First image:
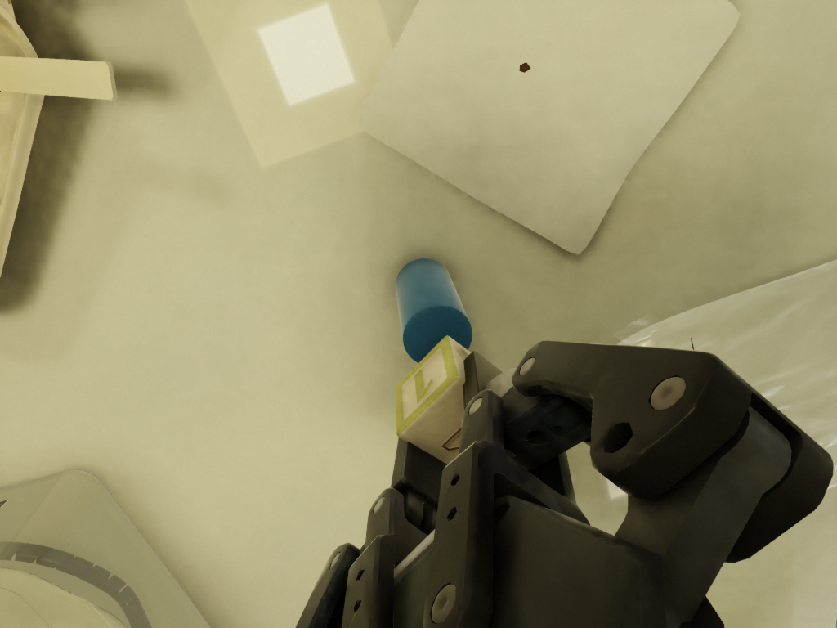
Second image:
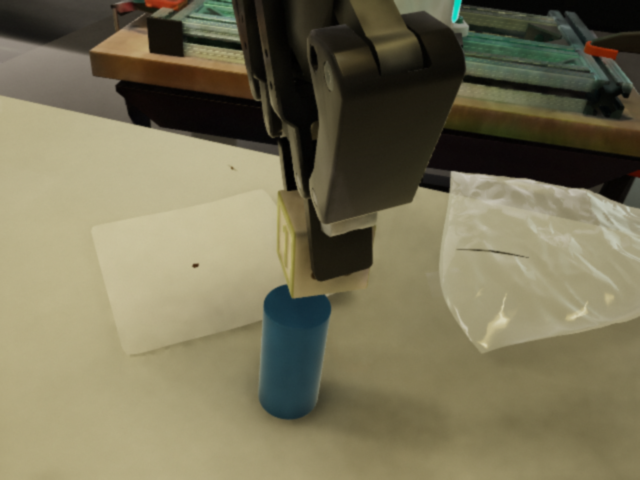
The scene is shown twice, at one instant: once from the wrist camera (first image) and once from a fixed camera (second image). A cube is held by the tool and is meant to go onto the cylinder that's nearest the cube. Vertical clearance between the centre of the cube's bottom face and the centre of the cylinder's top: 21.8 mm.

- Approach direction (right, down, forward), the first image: [-0.09, -0.42, 0.90]
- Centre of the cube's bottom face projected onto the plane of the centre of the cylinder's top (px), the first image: x=442, y=354
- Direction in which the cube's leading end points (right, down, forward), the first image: [-0.07, -0.41, 0.91]
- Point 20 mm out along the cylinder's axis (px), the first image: x=444, y=362
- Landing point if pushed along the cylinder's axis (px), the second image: x=315, y=310
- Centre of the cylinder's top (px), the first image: x=438, y=337
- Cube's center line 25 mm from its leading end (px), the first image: x=459, y=422
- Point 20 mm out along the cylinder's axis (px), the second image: x=301, y=268
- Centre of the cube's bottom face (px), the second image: x=320, y=270

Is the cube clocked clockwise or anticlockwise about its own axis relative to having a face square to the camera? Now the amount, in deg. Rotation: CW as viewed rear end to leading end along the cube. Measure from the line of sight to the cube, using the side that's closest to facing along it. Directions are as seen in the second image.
Anticlockwise, 19.9°
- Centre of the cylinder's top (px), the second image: x=297, y=304

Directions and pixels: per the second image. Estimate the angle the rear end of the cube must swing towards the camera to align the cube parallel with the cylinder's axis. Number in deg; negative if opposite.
-0.9

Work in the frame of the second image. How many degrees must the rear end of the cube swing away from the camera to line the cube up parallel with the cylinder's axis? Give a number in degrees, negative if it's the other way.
0.9
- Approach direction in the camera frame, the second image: [-0.10, 0.81, 0.58]
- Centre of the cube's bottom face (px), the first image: x=450, y=382

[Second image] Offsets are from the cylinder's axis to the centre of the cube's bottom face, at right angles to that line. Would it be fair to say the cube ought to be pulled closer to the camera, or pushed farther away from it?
pushed

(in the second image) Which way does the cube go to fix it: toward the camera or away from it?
Away from the camera, 2.2 mm.

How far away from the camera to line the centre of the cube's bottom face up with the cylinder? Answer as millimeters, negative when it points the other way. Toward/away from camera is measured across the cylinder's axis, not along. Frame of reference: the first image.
-8.0

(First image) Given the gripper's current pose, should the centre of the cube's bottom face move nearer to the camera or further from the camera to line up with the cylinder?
Nearer
